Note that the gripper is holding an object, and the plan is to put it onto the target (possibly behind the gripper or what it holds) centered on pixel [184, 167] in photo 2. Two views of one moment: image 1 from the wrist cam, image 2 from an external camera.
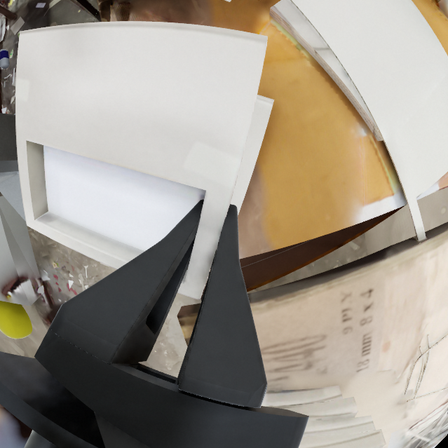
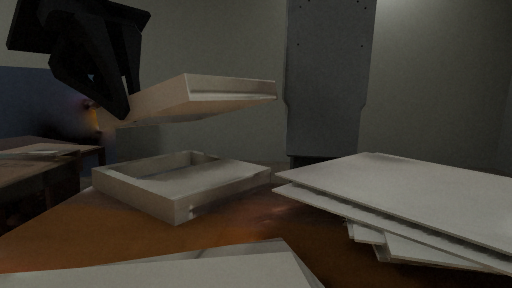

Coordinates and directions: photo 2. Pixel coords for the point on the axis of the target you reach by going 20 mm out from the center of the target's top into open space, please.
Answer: (184,147)
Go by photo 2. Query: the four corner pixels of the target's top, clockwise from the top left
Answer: (90,168), (190,149), (271,167), (174,201)
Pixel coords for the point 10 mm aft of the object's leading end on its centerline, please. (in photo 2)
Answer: (191,103)
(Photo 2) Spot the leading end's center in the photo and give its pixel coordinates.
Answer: (193,113)
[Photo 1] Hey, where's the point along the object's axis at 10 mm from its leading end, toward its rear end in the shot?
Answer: (107,155)
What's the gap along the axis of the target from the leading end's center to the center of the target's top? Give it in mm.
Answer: 52 mm
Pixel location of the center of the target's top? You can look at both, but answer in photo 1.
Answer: (164,160)
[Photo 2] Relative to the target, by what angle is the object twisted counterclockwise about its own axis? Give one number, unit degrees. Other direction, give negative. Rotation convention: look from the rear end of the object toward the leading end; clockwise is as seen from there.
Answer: 3
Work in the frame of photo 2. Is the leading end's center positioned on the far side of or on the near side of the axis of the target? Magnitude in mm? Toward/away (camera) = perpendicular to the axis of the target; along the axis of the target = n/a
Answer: 3 mm to the far side
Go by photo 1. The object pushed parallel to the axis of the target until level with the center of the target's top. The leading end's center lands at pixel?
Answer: (154,152)
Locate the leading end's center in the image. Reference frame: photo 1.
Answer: (118,150)
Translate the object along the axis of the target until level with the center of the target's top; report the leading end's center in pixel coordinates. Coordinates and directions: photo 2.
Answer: (193,166)
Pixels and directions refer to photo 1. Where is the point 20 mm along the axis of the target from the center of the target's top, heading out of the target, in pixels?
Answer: (154,160)
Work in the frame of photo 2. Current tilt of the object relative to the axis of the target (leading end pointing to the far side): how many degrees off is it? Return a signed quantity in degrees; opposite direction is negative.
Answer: -12
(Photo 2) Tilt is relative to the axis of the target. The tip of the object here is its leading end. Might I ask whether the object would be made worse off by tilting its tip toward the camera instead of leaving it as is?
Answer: Yes
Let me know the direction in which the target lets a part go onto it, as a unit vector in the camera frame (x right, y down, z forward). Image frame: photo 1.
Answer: [0.24, -0.10, 0.96]
